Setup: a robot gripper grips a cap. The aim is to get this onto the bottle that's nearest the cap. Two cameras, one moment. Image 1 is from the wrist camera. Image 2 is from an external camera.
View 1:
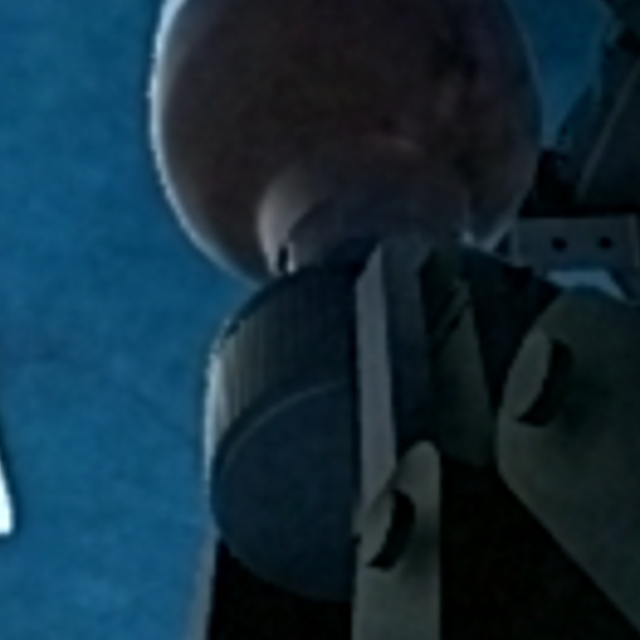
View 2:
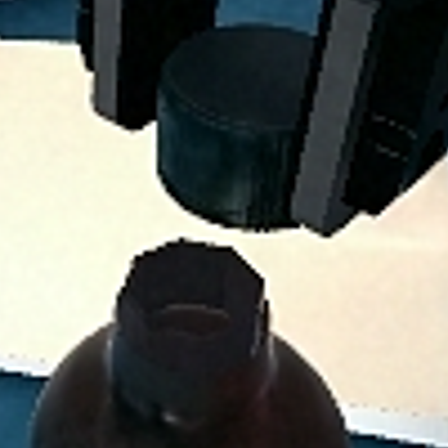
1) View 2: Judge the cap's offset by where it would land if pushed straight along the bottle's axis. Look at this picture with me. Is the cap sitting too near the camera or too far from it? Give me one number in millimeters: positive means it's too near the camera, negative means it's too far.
-5.1 mm
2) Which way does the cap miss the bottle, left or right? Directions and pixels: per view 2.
right
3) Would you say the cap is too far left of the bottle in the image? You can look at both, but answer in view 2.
No
